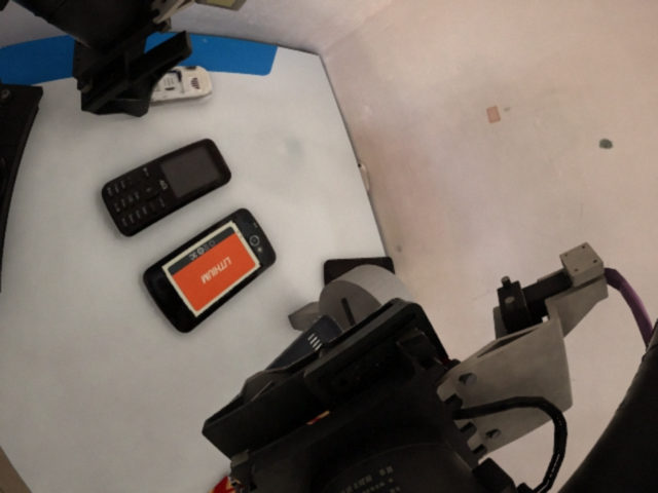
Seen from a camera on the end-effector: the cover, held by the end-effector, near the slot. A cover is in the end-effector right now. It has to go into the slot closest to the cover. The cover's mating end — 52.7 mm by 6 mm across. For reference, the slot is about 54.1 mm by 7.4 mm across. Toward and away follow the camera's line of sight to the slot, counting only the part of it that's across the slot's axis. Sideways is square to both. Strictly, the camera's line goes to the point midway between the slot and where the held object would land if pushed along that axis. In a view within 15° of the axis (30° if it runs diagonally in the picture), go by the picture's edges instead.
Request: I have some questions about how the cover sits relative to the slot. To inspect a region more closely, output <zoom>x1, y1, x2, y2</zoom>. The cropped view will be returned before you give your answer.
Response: <zoom>290, 280, 410, 400</zoom>
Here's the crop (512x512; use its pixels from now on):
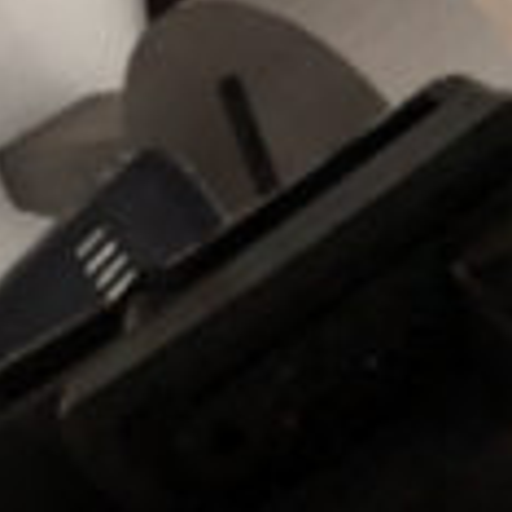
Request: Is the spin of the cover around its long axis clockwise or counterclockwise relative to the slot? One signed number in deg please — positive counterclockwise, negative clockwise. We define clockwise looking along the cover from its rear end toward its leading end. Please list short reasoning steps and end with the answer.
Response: Across its leading end, its midline runs from [175, 152] to [278, 306]
Matched to the slot, that would run from [181, 152] to [273, 306]
So it's rolled about 5° counterclockwise
Final answer: 5
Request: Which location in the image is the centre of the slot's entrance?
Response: [272, 199]
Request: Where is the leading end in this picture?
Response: [228, 232]
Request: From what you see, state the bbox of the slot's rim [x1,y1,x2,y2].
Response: [218, 75, 327, 314]
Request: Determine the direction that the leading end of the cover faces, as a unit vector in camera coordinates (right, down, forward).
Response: [0.59, -0.48, 0.65]
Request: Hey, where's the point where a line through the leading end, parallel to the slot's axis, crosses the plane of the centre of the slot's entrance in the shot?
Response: [276, 195]
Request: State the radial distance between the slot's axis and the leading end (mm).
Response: 1.8 mm
